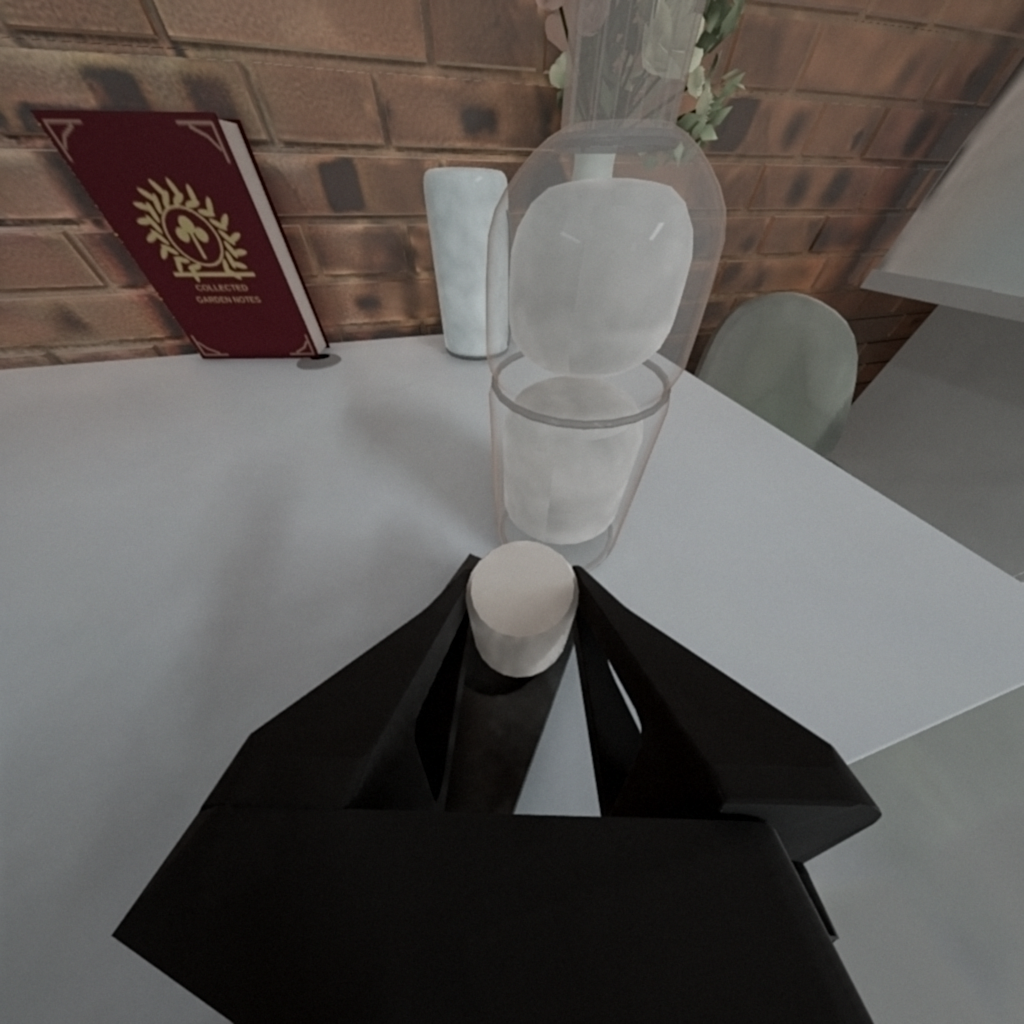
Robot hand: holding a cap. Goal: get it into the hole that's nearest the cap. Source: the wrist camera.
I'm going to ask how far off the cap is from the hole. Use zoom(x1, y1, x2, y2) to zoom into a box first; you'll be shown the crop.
zoom(400, 500, 650, 750)
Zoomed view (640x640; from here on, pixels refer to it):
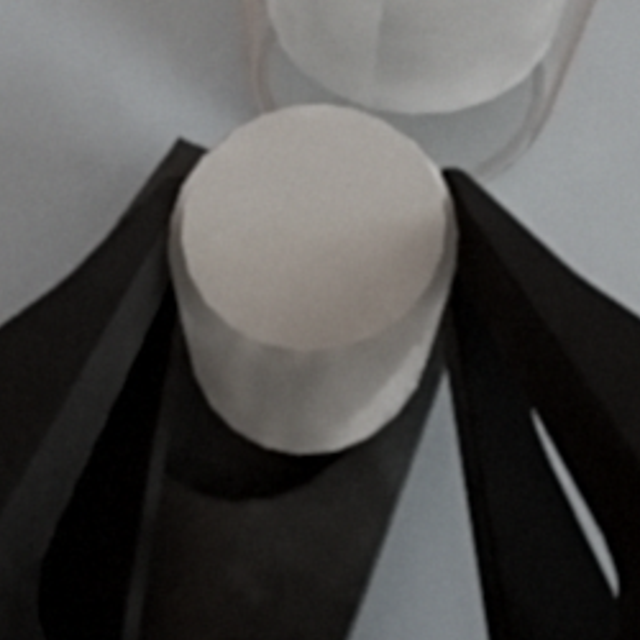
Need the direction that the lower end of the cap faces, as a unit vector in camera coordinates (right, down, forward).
[0.01, 0.69, 0.73]
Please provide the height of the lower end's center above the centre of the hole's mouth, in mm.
14 mm
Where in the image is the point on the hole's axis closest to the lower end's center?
[249, 314]
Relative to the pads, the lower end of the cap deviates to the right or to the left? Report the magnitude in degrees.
Right, 0.4 degrees
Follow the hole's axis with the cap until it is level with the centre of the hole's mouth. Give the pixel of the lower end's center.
[307, 351]
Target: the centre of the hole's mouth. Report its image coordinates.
[251, 350]
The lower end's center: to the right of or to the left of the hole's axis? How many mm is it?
Right, 9 mm
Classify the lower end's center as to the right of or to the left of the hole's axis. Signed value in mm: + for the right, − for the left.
9
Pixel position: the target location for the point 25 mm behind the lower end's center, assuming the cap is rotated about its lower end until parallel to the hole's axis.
[315, 232]
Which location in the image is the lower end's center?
[310, 315]
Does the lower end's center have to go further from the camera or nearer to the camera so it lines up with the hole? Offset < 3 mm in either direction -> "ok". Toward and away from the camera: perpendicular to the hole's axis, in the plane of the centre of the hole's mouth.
ok
